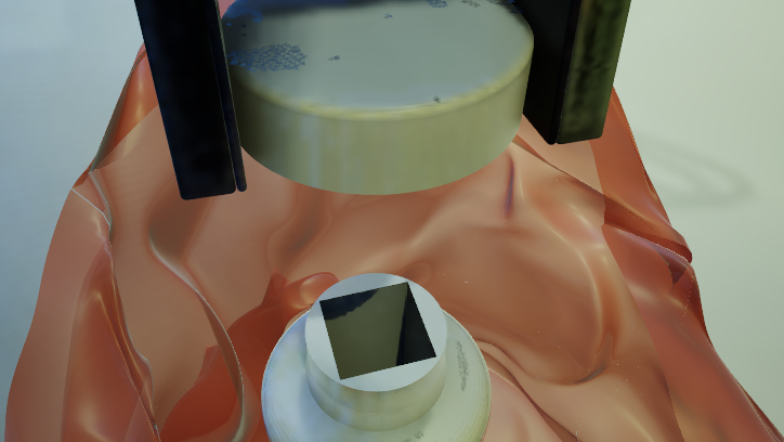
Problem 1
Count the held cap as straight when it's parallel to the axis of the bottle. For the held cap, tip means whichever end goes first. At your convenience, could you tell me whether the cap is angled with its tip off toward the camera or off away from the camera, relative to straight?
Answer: Toward
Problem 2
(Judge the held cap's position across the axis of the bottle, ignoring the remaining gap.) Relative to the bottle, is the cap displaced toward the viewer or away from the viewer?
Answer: Toward the viewer
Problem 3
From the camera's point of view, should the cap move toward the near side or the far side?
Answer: Toward the far side.
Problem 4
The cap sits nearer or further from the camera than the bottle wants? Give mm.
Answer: Nearer, 11 mm.
